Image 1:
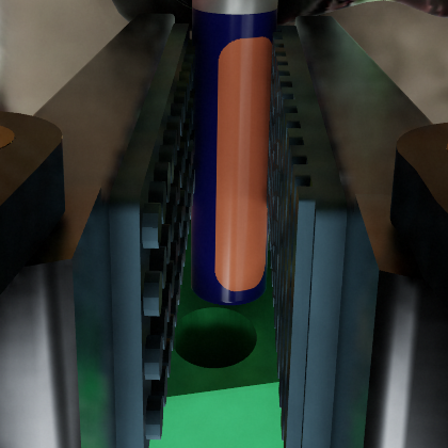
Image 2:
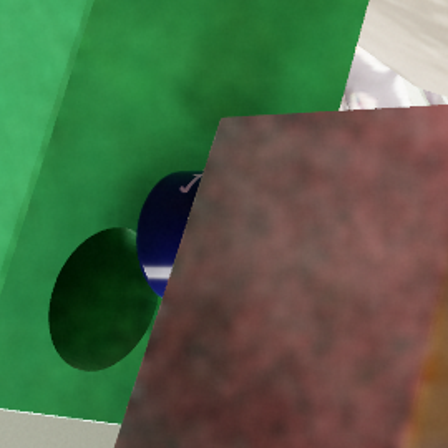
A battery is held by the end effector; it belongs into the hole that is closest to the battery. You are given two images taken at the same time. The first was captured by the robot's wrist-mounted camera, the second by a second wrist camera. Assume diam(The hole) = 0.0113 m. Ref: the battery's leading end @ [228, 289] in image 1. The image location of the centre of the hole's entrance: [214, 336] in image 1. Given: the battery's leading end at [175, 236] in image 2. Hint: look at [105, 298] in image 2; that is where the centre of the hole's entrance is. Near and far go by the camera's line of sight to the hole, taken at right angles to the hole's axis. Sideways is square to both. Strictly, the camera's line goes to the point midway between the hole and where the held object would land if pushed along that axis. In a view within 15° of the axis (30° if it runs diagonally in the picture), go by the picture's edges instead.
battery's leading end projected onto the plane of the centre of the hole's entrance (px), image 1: [228, 302]
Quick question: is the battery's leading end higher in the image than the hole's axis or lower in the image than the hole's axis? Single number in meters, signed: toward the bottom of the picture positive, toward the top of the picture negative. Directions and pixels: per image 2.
-0.0064
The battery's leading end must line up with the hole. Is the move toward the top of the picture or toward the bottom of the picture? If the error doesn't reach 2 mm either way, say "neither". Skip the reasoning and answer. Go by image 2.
down
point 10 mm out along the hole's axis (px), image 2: [186, 331]
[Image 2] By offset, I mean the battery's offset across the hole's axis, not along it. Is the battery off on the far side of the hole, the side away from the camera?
Yes
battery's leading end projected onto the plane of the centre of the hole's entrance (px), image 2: [155, 229]
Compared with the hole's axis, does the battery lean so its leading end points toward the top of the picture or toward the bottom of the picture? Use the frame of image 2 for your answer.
down
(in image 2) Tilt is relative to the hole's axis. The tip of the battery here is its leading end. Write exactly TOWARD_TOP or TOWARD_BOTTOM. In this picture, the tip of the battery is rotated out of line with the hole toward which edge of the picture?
TOWARD_BOTTOM
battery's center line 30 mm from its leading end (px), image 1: [233, 75]
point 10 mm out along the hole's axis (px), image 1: [213, 279]
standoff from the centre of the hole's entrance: 0.0025 m
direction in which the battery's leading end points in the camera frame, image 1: [0.00, 0.93, 0.37]
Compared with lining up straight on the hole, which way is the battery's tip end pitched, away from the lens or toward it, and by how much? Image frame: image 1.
Toward the lens, 14°
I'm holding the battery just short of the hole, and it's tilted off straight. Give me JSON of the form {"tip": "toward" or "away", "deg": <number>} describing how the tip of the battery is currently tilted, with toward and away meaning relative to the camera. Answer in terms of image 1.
{"tip": "toward", "deg": 14}
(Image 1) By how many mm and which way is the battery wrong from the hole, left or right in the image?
2.0 mm right
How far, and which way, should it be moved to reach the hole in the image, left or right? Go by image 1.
2.0 mm left
